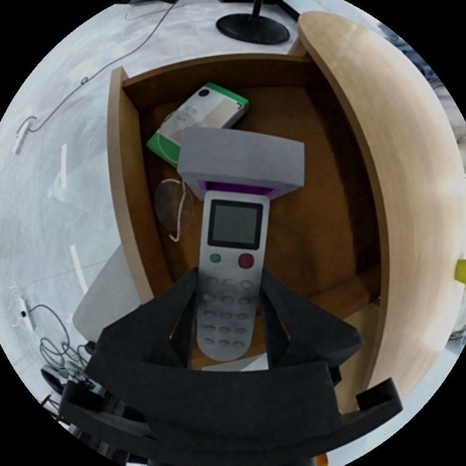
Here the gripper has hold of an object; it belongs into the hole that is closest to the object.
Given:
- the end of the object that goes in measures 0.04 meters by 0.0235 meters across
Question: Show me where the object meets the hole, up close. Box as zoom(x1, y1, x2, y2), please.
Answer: zoom(130, 150, 420, 440)
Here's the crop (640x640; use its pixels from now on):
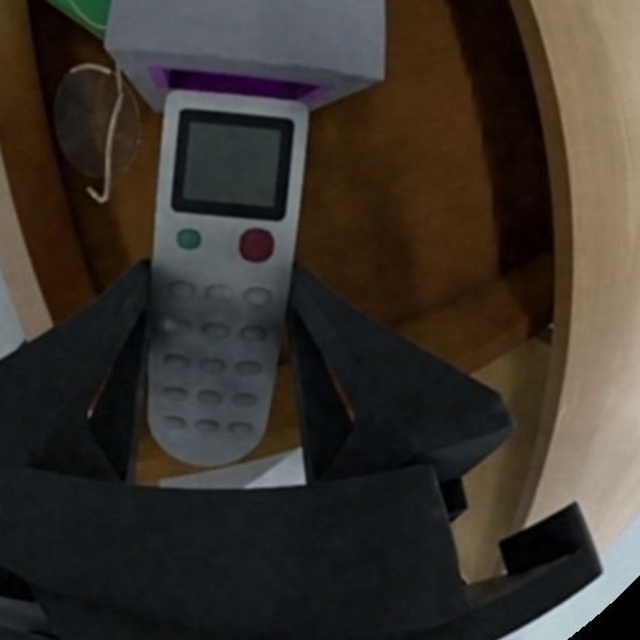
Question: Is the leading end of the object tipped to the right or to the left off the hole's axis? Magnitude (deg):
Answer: 0.3° right
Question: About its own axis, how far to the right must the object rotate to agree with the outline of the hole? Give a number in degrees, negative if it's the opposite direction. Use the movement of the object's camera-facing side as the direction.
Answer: 4.6
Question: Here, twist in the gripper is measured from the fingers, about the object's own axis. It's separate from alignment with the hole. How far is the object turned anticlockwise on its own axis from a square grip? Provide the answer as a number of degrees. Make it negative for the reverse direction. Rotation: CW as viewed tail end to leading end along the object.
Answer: 1.2
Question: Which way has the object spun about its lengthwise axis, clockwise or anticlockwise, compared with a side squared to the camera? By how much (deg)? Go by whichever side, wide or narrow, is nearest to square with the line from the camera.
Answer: 0.8° clockwise
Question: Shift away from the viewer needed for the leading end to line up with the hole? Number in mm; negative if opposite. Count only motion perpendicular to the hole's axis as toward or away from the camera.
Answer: 0
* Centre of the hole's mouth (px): (237, 85)
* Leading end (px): (237, 102)
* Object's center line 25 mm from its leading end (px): (229, 183)
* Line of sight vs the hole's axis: 78.4°
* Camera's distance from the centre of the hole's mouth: 12.2 cm
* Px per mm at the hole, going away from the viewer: 0.6
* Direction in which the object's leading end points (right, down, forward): [0.09, -0.99, -0.04]
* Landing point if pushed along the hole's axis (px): (238, 85)
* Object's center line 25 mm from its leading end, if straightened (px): (229, 183)
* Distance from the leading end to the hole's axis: 0 mm
